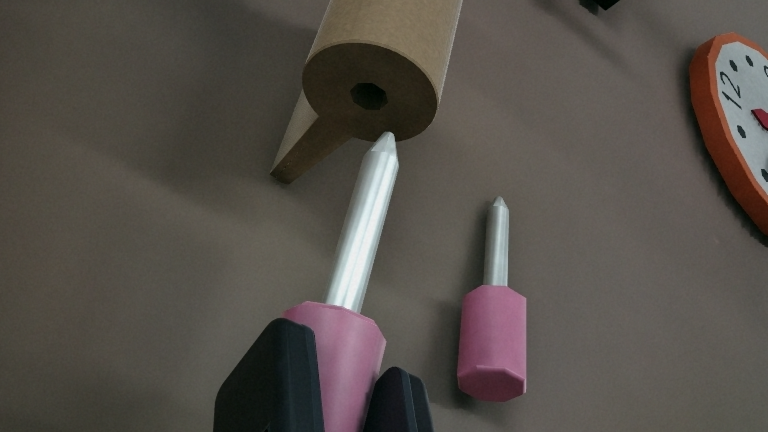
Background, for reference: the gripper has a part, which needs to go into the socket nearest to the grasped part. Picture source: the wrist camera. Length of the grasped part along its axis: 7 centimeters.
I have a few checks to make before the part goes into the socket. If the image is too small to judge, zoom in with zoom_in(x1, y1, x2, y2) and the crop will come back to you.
zoom_in(280, 10, 530, 260)
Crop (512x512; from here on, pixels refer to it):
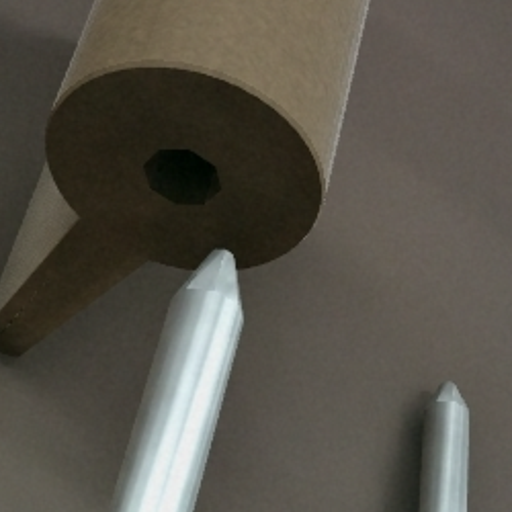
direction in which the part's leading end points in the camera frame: [0.23, -0.86, 0.46]
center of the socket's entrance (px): [182, 177]
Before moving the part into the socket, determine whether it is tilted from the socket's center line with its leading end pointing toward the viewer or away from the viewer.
toward
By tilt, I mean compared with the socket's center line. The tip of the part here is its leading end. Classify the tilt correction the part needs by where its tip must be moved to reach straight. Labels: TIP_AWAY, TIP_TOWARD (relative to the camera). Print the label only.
TIP_AWAY
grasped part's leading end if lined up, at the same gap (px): [164, 236]
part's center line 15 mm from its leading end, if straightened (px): [191, 369]
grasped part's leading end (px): [223, 254]
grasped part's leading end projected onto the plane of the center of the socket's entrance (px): [239, 195]
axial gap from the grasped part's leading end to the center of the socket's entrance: 8 mm
